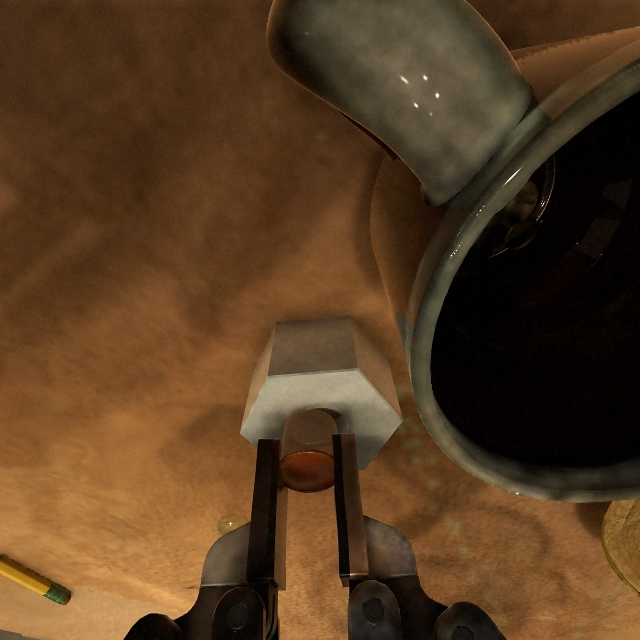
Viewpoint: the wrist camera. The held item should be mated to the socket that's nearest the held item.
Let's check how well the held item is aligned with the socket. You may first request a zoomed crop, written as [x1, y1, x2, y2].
[250, 360, 380, 490]
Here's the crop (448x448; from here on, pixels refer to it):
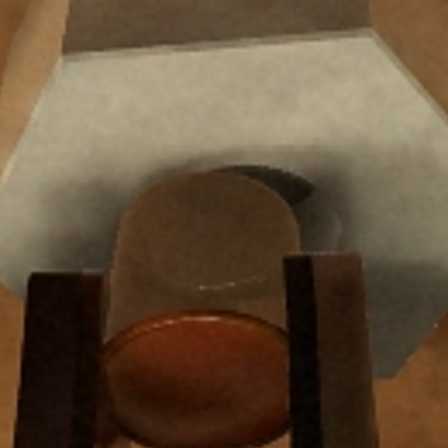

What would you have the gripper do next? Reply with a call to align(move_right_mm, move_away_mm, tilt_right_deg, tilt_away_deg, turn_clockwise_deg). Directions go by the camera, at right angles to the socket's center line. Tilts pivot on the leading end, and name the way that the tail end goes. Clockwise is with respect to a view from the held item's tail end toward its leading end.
align(3.6, 2.5, 1, -1, 0)
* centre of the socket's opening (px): (243, 235)
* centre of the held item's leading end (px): (208, 230)
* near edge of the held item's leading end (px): (208, 164)
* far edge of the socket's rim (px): (242, 301)
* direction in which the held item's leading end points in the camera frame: [0.00, -0.54, 0.84]
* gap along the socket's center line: 1.6 mm
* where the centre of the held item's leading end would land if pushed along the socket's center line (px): (208, 217)
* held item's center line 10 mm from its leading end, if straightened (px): (207, 310)
